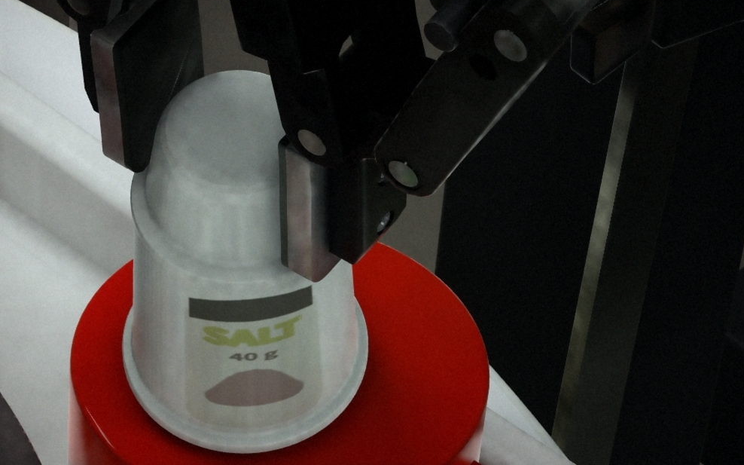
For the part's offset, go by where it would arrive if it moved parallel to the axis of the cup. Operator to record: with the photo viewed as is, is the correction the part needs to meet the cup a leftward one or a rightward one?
Rightward
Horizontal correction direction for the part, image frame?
right
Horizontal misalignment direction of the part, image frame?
left
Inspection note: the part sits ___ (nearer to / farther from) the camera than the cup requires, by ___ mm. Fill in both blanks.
Nearer to, 4.5 mm
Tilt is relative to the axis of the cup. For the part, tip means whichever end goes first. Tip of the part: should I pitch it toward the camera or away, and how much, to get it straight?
Toward, 13°
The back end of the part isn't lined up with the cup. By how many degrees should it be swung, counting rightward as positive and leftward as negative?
+3°
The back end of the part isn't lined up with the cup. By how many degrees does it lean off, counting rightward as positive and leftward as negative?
-3°
